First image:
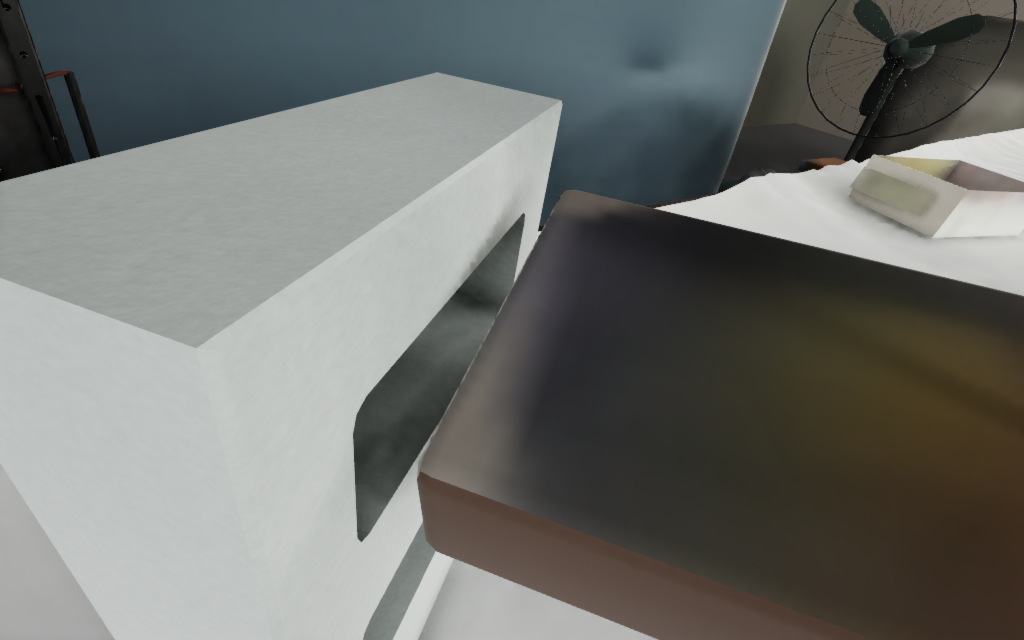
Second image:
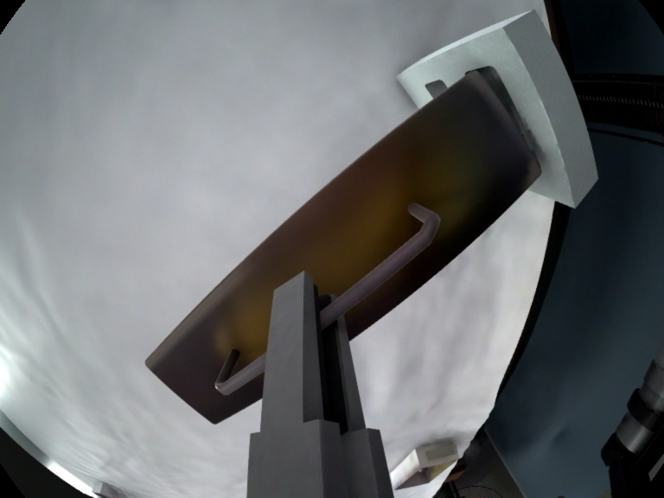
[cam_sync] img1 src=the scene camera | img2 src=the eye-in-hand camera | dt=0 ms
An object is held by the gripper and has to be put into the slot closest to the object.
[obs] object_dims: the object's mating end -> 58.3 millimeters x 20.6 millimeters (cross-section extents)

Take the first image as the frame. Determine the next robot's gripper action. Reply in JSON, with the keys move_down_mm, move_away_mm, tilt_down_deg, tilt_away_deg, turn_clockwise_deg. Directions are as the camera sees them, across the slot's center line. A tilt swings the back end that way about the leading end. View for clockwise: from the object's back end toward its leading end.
{"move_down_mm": 2.9, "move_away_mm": 6.8, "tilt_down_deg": 1, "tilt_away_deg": 1, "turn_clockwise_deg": 12}
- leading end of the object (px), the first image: (503, 335)
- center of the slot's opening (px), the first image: (461, 341)
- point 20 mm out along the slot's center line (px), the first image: (578, 379)
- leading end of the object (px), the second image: (503, 124)
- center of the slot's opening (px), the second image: (506, 122)
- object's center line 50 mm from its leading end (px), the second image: (433, 184)
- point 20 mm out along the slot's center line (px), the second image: (483, 142)
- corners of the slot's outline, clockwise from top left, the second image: (463, 72), (492, 64), (543, 175), (513, 166)
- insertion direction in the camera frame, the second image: [0.76, -0.63, -0.17]
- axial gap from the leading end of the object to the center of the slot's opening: 8 mm
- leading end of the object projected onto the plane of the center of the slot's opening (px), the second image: (511, 116)
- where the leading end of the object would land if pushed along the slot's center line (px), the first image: (456, 320)
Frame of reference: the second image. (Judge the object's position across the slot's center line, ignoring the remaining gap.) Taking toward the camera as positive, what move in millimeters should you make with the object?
-7 mm
